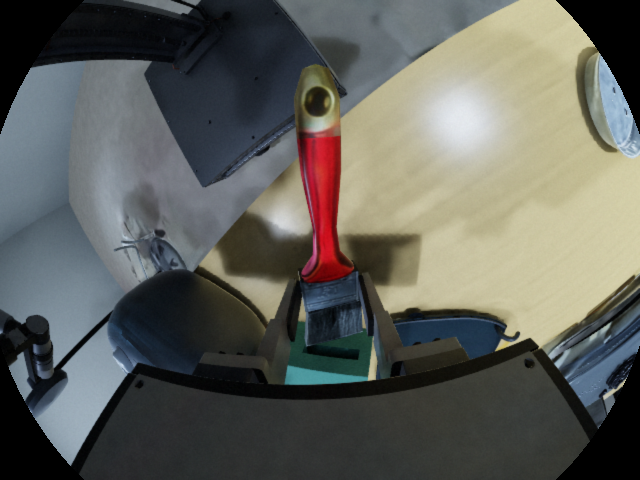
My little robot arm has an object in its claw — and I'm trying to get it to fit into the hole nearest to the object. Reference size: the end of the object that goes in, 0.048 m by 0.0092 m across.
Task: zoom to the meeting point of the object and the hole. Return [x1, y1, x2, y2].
[150, 100, 500, 450]
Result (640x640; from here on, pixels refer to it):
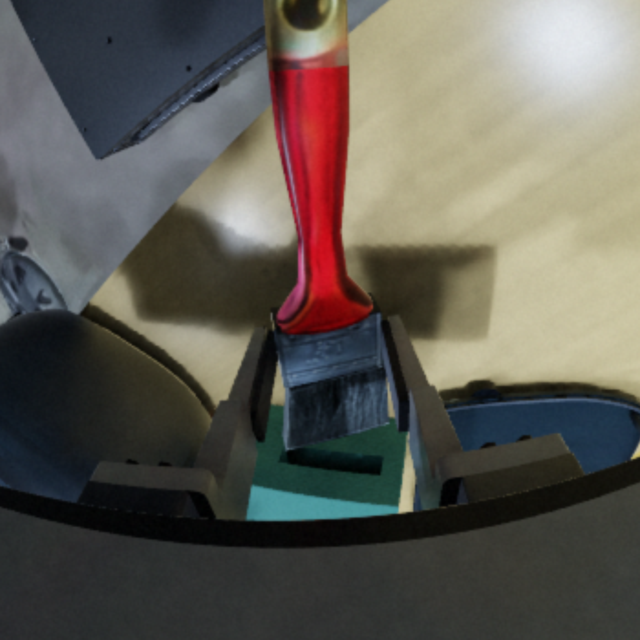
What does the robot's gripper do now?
Swing the object's back end 5.5 degrees to the far side, pivoting on its leading end. Turn it 26.5 degrees clockwise, as seen from its back end. Shift the object 3.6 mm left. Then push it straight in.
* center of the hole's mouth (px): (330, 460)
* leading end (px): (335, 430)
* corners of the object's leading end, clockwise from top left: (282, 435), (382, 409), (389, 424), (286, 451)
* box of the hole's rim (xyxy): [278, 444, 383, 475]
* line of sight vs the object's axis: 34.3 degrees
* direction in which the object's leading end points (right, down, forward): [0.09, 0.84, 0.53]
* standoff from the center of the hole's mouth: 23.3 mm
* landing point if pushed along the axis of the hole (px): (338, 459)
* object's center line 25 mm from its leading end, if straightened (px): (333, 392)
